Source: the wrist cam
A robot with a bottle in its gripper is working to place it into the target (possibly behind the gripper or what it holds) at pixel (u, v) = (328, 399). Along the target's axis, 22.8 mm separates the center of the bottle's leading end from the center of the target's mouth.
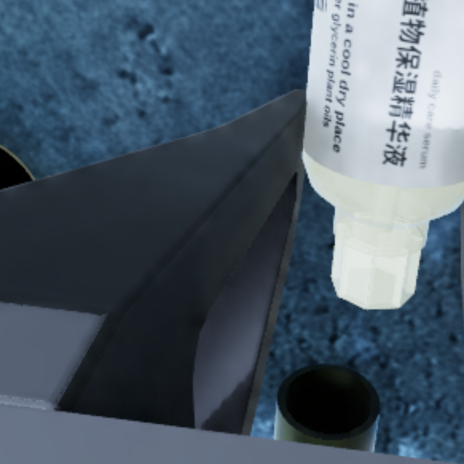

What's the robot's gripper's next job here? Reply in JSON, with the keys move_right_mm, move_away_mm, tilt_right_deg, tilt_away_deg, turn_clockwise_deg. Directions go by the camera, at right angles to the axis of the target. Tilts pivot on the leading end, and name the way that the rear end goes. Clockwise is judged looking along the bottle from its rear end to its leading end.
{"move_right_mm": -5.1, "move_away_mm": -1.7, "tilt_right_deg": 0, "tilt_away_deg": 0, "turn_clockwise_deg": 0}

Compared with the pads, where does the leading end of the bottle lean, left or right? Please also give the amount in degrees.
0°
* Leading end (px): (372, 285)
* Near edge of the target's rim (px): (323, 433)
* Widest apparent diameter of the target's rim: 89 px
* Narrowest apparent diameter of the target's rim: 64 px
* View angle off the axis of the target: 48°
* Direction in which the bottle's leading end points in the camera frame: [-0.10, 0.95, 0.31]
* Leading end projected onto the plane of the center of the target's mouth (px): (358, 396)
